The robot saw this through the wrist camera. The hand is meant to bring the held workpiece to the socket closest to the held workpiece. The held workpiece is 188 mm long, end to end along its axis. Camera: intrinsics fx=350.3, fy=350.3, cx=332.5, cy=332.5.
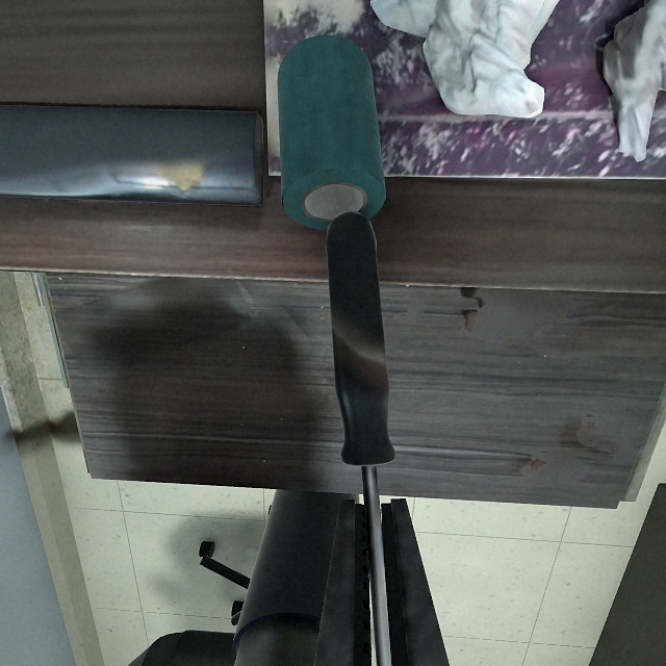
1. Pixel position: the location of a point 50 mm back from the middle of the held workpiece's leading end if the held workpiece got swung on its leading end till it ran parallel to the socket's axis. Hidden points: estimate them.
(359, 345)
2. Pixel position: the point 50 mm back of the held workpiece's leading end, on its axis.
(359, 346)
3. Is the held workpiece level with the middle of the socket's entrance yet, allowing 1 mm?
Yes
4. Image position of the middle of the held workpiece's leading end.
(348, 215)
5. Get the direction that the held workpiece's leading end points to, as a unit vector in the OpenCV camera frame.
[-0.07, -0.98, 0.19]
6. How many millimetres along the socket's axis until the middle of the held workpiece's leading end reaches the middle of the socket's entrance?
0.1 mm
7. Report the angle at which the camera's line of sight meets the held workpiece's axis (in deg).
60°
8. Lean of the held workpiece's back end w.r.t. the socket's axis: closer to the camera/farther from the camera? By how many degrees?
Farther, 2°
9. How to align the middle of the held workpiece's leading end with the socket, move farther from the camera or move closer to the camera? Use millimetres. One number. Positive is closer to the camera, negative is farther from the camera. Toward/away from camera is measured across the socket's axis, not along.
8.2
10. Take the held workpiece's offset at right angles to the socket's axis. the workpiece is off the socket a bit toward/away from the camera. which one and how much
away, 8.2 mm
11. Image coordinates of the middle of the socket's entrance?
(334, 203)
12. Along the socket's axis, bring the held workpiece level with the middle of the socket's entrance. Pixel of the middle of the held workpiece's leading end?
(348, 214)
